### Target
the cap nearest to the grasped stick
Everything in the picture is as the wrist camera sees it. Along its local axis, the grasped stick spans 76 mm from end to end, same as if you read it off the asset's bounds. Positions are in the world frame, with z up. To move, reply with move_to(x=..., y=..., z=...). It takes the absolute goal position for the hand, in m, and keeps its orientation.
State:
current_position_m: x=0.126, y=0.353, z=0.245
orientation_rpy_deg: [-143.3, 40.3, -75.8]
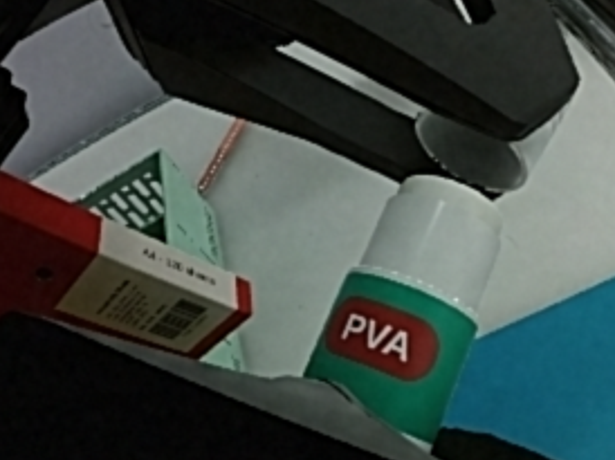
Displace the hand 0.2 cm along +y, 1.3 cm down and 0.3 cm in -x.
move_to(x=0.123, y=0.355, z=0.232)
